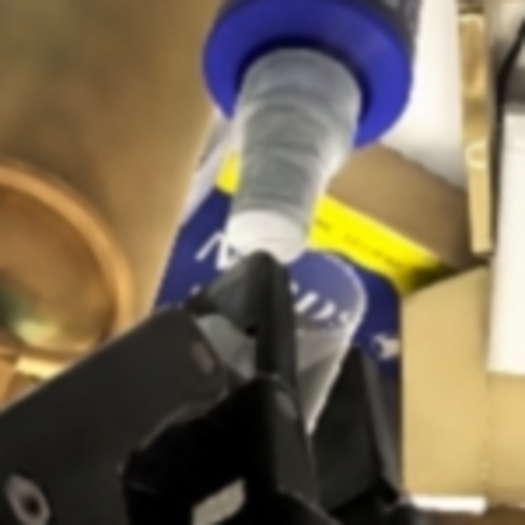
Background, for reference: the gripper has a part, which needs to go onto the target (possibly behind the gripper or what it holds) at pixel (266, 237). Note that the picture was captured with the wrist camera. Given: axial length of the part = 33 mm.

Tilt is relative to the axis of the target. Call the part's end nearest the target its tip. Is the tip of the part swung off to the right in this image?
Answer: Yes.

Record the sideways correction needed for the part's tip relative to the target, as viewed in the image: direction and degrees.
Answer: Left, 5.2°

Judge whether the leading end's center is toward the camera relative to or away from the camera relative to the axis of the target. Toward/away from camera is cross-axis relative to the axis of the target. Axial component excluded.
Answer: Toward
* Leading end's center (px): (295, 287)
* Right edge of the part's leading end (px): (364, 309)
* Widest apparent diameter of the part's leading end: 144 px
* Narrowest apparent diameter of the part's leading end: 90 px
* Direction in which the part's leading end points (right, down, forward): [0.29, -0.73, 0.61]
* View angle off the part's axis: 51.3°
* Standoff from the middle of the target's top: 17 mm
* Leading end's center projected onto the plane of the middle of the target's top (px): (309, 223)
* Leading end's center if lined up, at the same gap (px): (250, 300)
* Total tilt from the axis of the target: 5.3°
